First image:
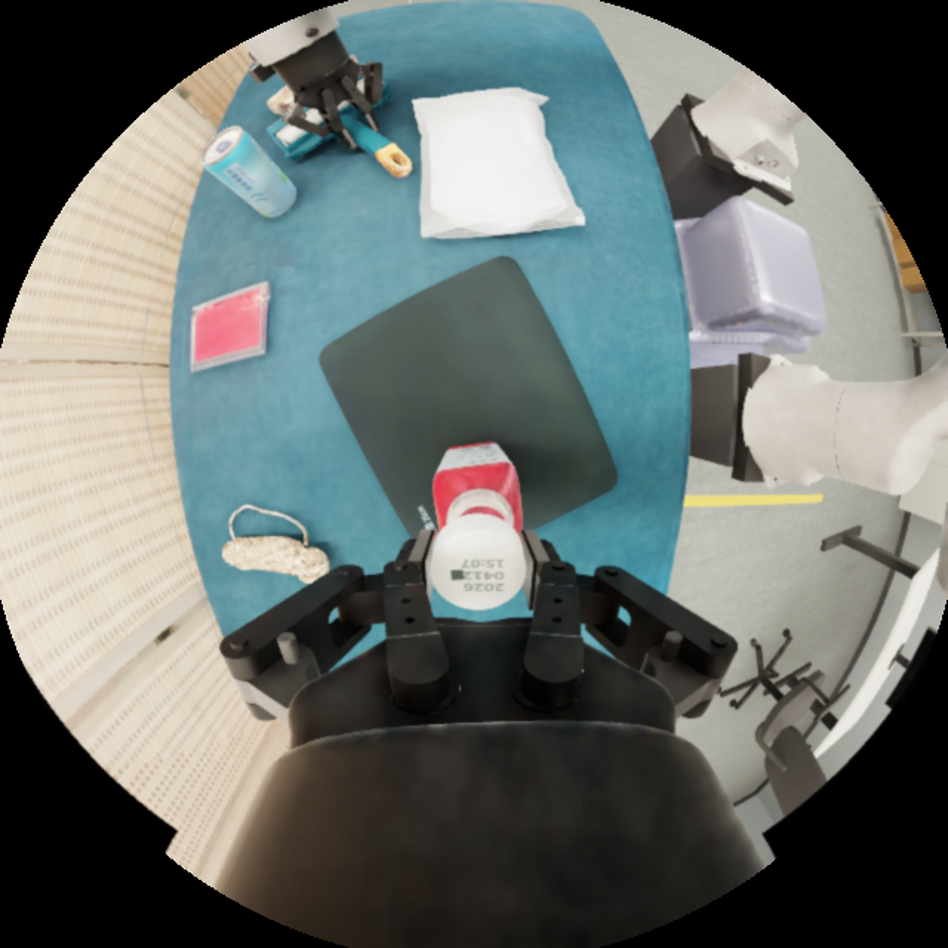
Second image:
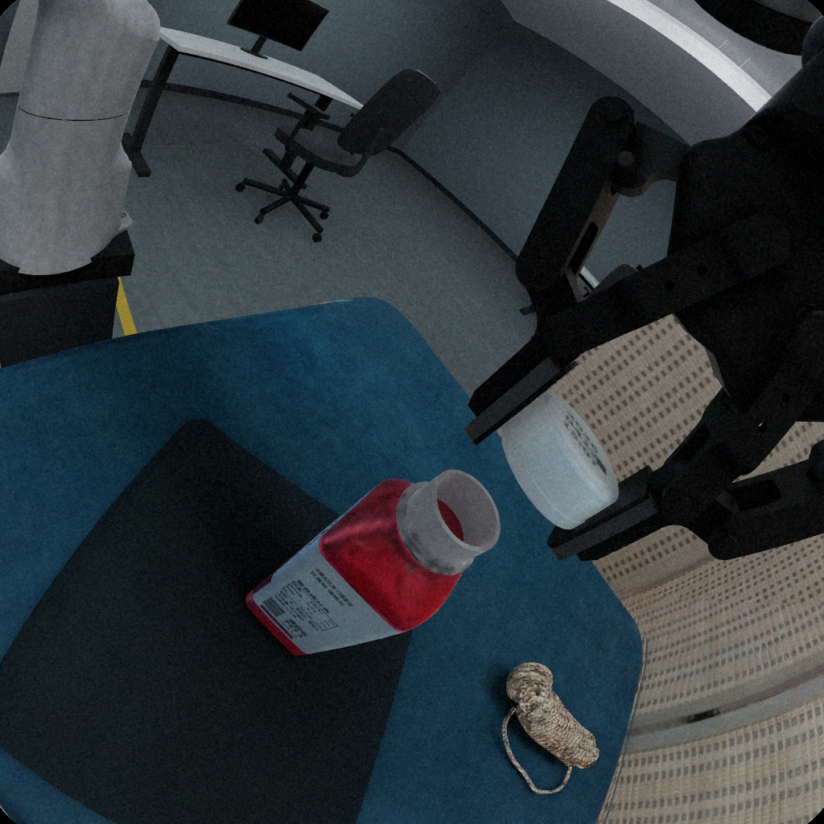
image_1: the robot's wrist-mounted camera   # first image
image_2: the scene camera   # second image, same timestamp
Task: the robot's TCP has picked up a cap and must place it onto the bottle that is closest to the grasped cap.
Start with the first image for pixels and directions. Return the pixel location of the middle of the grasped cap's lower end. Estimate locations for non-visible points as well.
(477, 553)
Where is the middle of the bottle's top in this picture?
(481, 532)
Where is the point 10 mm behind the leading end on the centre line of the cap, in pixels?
(478, 565)
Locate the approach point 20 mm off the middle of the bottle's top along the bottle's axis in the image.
(482, 546)
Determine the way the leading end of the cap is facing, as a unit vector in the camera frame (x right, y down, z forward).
[0.00, -0.30, 0.95]
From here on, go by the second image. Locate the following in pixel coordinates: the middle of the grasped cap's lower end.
(542, 473)
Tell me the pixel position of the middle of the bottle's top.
(468, 508)
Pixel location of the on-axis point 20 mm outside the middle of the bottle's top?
(508, 484)
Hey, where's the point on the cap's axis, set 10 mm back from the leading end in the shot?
(567, 456)
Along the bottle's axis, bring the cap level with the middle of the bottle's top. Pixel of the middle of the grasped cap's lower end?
(469, 517)
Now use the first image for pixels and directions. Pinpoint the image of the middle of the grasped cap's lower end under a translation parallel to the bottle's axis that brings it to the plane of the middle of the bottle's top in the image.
(476, 527)
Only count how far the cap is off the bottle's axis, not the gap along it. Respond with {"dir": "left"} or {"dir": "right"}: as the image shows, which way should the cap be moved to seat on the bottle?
{"dir": "right"}
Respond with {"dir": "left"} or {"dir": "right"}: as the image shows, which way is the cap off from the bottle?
{"dir": "left"}
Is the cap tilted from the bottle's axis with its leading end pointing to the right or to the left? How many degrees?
0.7 degrees right
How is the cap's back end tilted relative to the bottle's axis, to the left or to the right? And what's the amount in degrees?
0.7 degrees left
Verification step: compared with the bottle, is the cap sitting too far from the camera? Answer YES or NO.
NO
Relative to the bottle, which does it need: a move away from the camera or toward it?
away
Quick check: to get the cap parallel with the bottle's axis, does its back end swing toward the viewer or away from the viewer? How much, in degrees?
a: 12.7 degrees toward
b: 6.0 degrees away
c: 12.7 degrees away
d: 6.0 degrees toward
d
